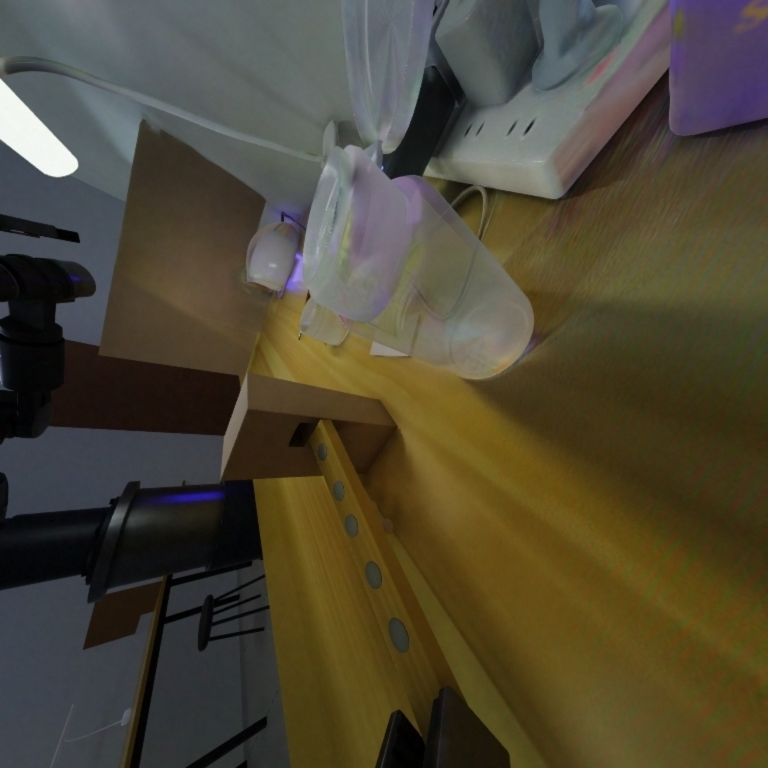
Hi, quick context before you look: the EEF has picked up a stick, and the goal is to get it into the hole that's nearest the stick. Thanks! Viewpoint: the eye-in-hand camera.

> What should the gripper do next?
Swing the stick's rear end 4° left and 8° toward the camera, pivoting on its leading end. Move the stick 11.4 mm left and 3.7 mm away from the camera. Then push it straight in.
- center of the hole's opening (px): (301, 435)
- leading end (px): (319, 428)
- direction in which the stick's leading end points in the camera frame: [-0.49, -0.64, 0.59]
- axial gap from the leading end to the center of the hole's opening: 3.0 mm
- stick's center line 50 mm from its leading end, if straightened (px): (343, 501)
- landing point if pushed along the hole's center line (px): (318, 425)
